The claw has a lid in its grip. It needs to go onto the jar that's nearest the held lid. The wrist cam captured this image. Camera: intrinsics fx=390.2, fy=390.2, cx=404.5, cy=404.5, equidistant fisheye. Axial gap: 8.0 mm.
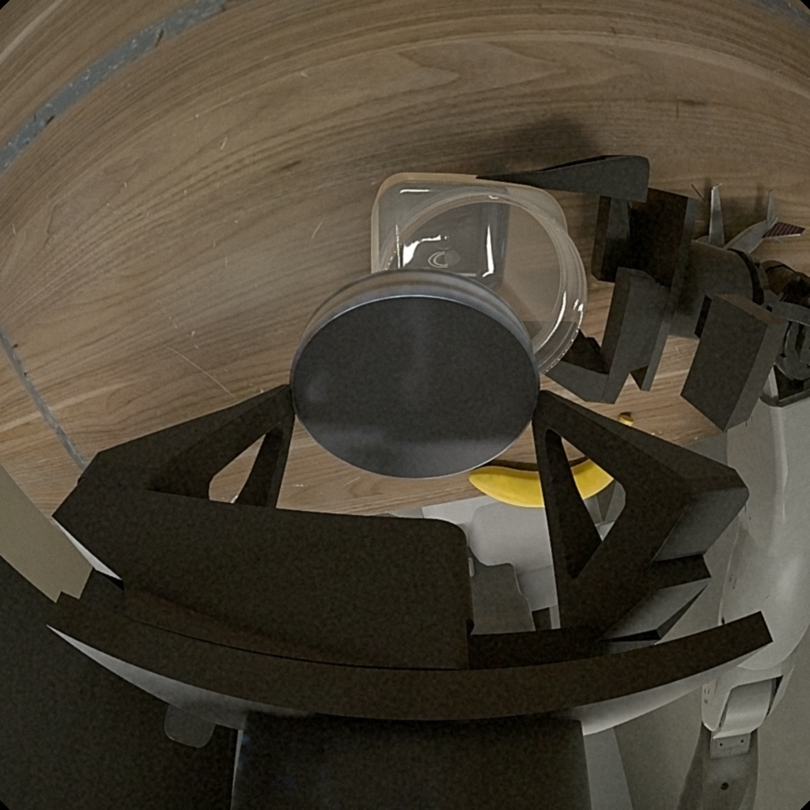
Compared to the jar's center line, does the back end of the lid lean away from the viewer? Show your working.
Leading end at (414,377)
10 mm back along its center line: (414,395)
If it were straight, that would be at (416,392)
The difference has a component of 2.6 px away from the viewer
At about 2.45 px/mm, that's 2.6 / 2.45 = 1.1 mm
Its back end leans asin(1.1 / 10) = 6° that way, so its leading end points toward the viewer
Answer: yes
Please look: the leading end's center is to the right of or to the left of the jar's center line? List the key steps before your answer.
Leading end at (414,377), jar at (488,307)
Gap along the axis ≈ 8.0 mm
Pushed straight on, it lands at (413,366)
Its miss has a component of 89.1 px to the left
Scale that way ≈ 2.73 px/mm
Offset = 89.1 / 2.73 = 32.6 mm
Answer: left
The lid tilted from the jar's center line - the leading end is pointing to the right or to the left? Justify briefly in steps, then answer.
Leading end at (414,377)
10 mm back along its center line: (414,395)
If it were straight, that would be at (416,392)
The difference has a component of 3.1 px to the left
At about 2.92 px/mm, that's 3.1 / 2.92 = 1.1 mm
Its back end leans asin(1.1 / 10) = 6° that way, so its leading end points to the right
Answer: right
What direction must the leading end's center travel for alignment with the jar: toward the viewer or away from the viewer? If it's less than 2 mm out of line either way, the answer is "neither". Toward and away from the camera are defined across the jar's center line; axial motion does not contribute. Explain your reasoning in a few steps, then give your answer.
Leading end at (414,377), jar at (488,307)
Gap along the axis ≈ 8.0 mm
Pushed straight on, it lands at (413,366)
Its miss has a component of 34.0 px away from the viewer
Scale that way ≈ 2.43 px/mm
Offset = 34.0 / 2.43 = 14.0 mm
Answer: toward
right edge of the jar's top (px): (587,280)
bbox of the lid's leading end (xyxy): [296, 266, 532, 452]
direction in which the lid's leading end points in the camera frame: [0.03, -0.69, 0.72]
